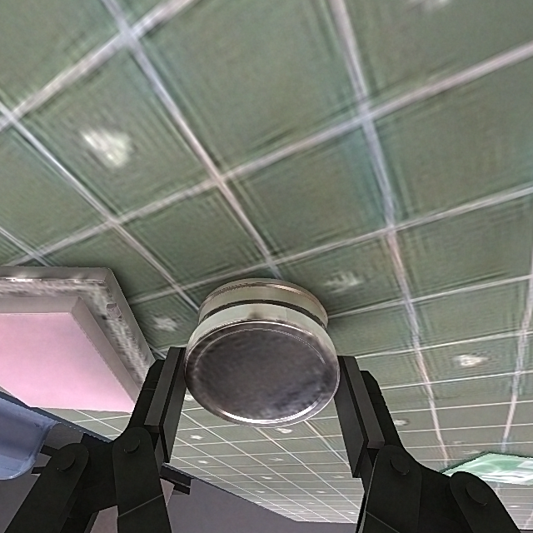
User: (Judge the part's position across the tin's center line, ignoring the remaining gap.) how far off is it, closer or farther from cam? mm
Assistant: closer, 5.4 mm
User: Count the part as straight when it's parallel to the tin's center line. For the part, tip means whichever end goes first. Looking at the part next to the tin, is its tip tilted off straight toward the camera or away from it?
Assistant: Its tip is tilted off away from the camera.
